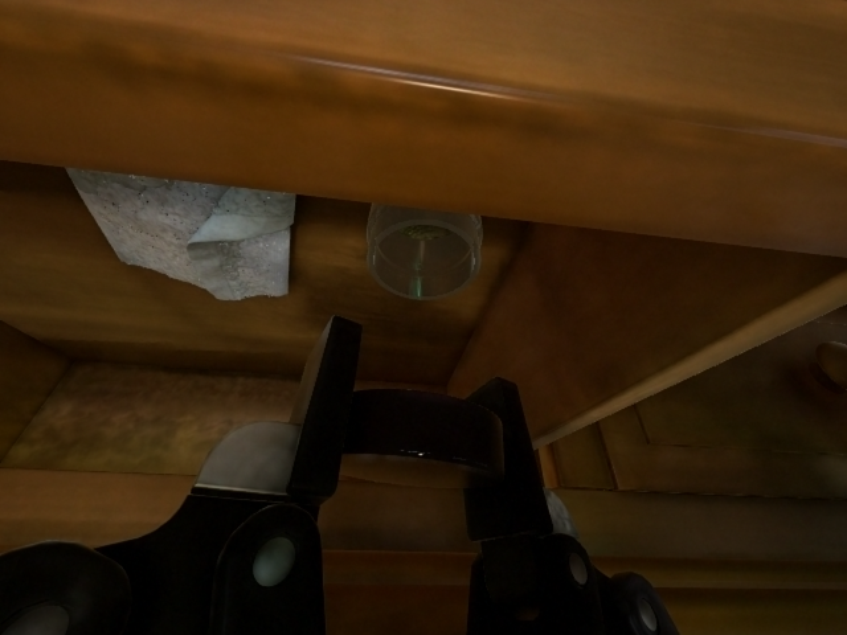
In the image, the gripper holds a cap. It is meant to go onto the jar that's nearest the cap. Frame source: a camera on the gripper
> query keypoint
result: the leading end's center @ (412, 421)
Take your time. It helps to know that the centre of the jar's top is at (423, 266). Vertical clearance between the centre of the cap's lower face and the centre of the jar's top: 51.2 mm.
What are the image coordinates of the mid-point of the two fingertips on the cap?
(417, 364)

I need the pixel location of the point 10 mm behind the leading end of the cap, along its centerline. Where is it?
(408, 464)

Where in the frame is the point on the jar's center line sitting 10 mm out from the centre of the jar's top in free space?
(423, 288)

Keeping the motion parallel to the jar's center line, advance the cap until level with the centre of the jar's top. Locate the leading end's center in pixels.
(419, 273)

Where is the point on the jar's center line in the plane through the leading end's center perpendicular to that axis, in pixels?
(419, 417)

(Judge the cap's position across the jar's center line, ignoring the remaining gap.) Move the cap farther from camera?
No

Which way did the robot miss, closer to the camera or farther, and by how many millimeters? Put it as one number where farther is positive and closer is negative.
+3.8 mm

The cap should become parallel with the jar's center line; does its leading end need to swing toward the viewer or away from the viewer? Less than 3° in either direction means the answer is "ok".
ok

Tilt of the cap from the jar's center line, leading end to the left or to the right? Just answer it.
right

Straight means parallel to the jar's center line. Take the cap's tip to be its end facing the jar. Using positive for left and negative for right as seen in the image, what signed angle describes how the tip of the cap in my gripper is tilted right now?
-4°

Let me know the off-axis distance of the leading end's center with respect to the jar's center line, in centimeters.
0.41 cm
